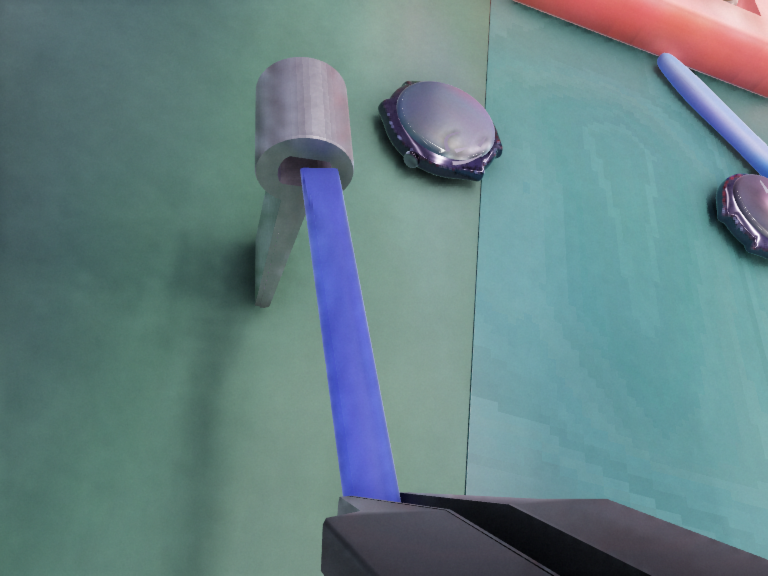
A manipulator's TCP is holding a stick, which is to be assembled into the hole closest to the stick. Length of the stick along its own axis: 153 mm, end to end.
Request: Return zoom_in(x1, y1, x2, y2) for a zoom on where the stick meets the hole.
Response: zoom_in(220, 100, 400, 280)
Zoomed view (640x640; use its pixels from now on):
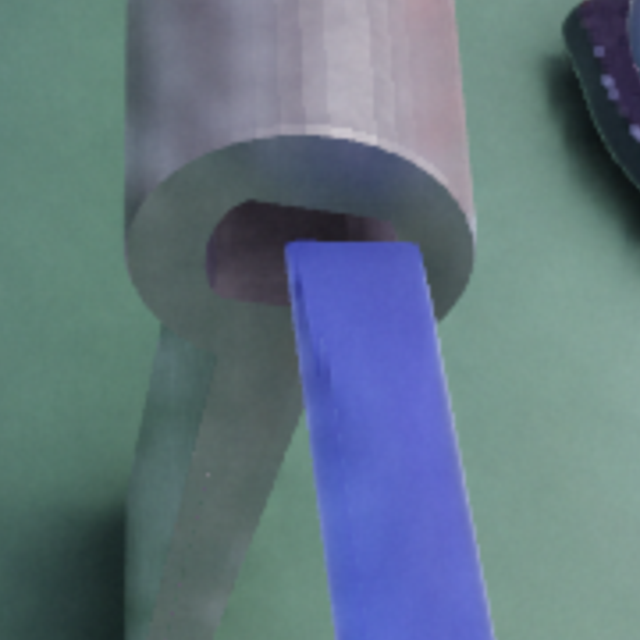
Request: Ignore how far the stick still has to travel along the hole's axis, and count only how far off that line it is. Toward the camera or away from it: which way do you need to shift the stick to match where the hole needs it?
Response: Away
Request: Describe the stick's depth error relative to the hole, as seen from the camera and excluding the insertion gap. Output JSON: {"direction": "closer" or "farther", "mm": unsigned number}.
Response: {"direction": "closer", "mm": 4.4}
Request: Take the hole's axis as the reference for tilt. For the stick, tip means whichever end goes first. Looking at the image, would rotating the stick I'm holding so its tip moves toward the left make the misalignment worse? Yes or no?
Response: Yes
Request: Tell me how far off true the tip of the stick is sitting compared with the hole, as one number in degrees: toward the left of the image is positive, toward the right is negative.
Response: 3.7°
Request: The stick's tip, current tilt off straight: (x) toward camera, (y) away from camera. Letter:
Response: y
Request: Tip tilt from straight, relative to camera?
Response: 7.6° away from the camera.
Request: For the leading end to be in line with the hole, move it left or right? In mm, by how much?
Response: 3.1 mm left
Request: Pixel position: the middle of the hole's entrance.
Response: [302, 259]
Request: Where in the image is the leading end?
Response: [351, 245]
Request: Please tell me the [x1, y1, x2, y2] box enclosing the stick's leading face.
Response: [283, 236, 419, 253]
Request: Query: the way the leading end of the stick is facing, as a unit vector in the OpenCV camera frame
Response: [-0.17, -0.77, 0.62]
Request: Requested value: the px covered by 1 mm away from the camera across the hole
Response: 10.7
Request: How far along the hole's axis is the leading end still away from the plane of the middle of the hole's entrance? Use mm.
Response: 2.9 mm
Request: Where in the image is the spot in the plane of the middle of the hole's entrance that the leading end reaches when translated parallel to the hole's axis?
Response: [349, 210]
